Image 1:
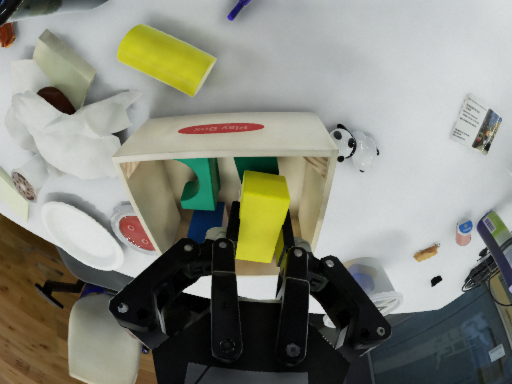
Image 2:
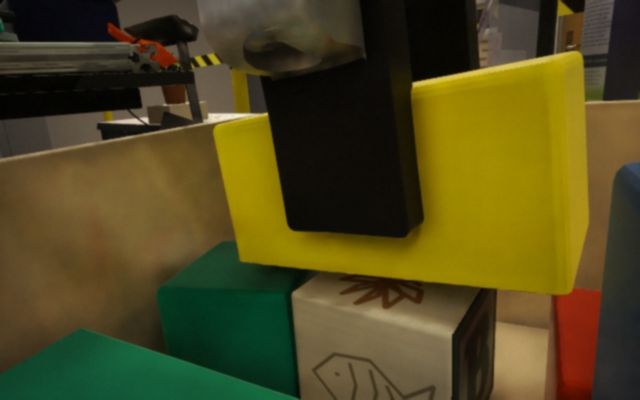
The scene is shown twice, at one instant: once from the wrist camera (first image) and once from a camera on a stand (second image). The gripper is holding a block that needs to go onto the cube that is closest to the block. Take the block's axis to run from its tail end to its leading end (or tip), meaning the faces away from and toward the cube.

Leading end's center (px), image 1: [258, 207]
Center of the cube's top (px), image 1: [258, 200]
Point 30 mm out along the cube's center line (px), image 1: [258, 230]
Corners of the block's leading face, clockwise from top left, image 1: [244, 169], [285, 176], [269, 237], [235, 232]
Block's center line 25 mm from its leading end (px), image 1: [257, 229]
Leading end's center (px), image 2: [400, 243]
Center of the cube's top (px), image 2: [398, 275]
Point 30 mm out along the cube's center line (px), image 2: [395, 119]
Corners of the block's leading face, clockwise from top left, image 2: [237, 262], [317, 217], [590, 221], [570, 299]
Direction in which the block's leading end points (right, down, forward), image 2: [0.18, 0.96, 0.23]
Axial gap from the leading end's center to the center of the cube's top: 7 mm
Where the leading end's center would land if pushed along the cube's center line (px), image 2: [400, 275]
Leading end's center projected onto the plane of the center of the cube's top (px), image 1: [258, 201]
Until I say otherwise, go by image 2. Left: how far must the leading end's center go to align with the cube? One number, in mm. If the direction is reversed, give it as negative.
0
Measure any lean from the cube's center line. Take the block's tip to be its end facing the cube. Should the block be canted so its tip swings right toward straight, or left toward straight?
Left
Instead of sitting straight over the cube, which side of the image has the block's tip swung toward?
Right
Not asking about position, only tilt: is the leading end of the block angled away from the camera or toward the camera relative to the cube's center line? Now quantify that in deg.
Toward, 1 degree
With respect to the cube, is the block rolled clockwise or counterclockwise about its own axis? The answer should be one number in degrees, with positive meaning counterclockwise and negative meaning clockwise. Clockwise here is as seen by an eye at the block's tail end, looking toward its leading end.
-1
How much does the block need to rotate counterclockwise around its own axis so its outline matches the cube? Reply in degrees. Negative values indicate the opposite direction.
1
